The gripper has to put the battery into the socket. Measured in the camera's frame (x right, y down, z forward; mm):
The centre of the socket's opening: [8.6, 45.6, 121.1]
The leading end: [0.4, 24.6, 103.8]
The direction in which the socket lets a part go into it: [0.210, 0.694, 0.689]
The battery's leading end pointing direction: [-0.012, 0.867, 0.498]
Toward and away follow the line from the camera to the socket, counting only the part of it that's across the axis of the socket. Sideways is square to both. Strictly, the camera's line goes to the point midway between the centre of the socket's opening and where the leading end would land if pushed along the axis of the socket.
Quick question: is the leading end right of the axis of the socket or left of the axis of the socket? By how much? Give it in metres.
0.0015 m left

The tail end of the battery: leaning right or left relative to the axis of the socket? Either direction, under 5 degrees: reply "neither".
Right

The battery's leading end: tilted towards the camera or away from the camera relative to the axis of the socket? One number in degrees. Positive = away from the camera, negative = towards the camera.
-11

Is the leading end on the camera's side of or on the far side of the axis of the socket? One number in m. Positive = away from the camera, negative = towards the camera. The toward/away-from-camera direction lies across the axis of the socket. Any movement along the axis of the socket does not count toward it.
0.0031
